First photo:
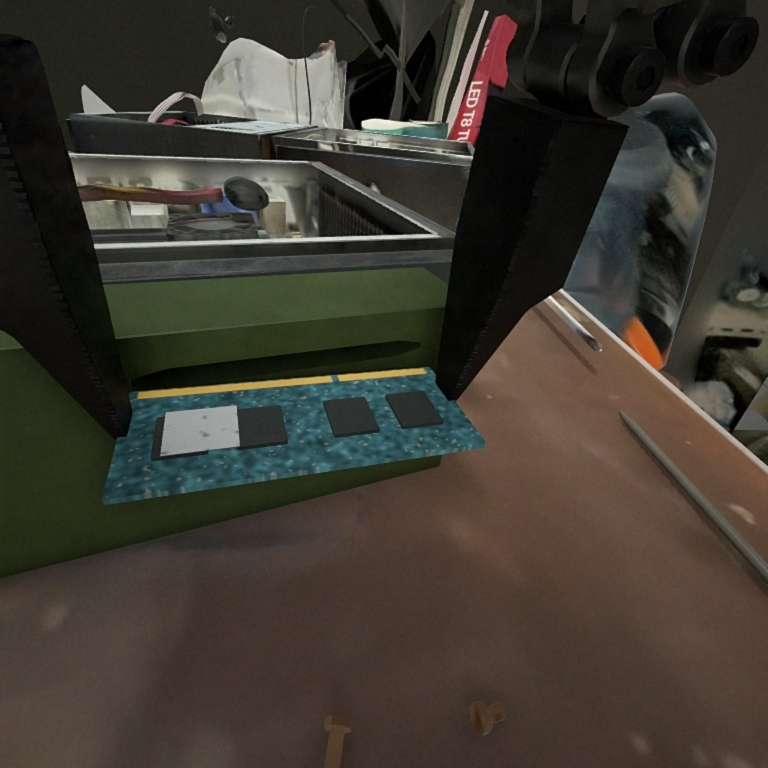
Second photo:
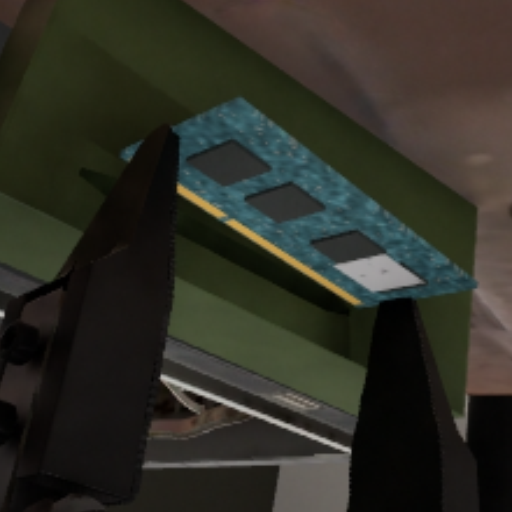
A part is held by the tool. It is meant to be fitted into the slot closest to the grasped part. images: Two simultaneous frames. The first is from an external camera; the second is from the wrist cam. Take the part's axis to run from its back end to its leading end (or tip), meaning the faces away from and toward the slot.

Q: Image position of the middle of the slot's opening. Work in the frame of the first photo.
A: (293, 361)
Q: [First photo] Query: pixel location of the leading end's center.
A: (294, 380)
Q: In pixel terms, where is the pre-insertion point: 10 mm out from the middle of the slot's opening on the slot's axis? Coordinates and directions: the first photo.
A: (304, 383)
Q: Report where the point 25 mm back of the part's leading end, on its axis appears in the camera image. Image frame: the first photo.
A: (314, 451)
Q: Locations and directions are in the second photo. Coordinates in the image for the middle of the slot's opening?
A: (229, 249)
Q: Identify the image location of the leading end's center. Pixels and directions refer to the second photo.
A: (253, 239)
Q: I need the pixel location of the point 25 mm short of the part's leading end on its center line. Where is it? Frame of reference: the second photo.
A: (353, 211)
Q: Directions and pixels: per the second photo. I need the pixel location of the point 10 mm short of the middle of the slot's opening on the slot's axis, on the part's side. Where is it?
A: (260, 238)
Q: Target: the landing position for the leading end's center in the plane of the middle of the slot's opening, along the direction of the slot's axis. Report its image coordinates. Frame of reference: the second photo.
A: (236, 245)
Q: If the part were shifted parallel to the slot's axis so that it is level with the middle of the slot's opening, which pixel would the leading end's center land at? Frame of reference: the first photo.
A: (288, 367)
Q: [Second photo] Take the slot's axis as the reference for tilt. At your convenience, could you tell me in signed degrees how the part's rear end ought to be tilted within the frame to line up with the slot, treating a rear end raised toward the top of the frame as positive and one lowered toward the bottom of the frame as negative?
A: +4°
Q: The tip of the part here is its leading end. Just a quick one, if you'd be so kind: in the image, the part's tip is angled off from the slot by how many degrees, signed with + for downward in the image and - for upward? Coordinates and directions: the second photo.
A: -4°
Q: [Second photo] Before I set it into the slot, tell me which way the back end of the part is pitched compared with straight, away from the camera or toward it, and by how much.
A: Away from the camera by 5°
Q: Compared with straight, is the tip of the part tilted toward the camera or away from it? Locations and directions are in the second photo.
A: The tip is tilted 5° toward the camera.
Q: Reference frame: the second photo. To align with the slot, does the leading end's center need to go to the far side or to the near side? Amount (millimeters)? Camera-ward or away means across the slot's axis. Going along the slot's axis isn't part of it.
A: near side, 2.0 mm
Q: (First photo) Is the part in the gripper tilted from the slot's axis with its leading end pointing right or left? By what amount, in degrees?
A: right, 6°
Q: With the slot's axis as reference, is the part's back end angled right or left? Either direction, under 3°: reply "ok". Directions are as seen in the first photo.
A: left
